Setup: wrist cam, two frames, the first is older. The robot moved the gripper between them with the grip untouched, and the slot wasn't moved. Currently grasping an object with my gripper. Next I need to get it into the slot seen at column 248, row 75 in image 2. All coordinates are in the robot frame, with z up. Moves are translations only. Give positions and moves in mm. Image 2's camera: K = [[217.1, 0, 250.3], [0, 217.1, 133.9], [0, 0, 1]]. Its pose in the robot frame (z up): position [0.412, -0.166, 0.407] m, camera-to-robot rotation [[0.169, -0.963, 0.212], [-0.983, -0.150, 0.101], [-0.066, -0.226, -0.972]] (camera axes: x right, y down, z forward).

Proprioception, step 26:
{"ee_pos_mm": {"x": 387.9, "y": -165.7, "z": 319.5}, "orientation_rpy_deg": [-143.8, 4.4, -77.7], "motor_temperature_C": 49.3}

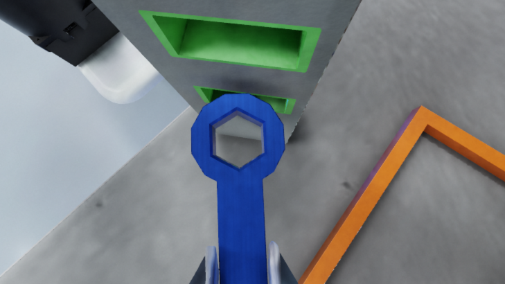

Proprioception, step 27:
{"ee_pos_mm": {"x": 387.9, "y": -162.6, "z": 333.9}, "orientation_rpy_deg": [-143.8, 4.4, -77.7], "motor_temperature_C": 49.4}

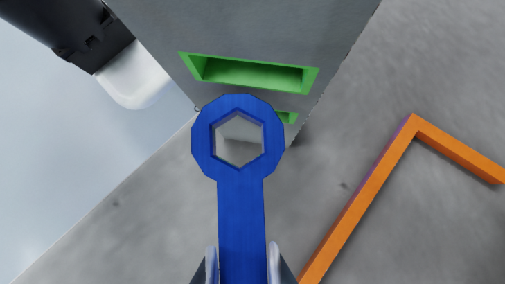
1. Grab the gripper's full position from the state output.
{"x": 387.9, "y": -162.6, "z": 333.9}

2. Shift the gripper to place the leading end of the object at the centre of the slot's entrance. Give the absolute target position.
{"x": 393.0, "y": -166.3, "z": 340.9}

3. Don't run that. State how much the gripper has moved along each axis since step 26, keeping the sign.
{"x": 0.0, "y": 3.1, "z": 14.4}

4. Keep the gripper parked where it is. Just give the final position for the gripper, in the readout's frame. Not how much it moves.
{"x": 387.9, "y": -162.6, "z": 333.9}
